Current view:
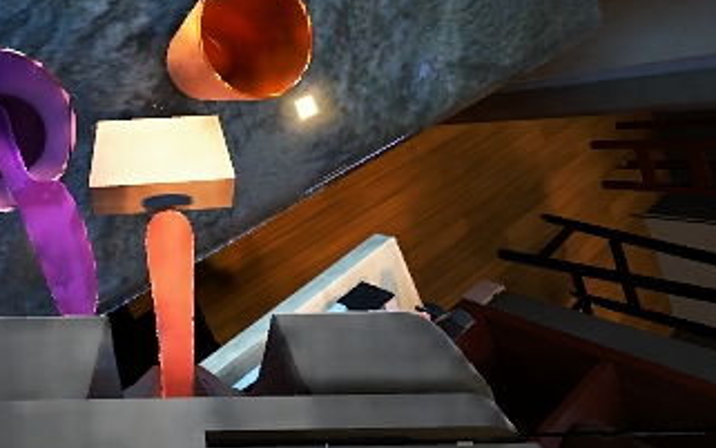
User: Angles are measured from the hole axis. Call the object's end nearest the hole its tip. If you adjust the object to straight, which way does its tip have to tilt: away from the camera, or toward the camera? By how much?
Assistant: Away from the camera, 8 degrees
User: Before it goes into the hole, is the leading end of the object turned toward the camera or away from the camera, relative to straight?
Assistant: toward
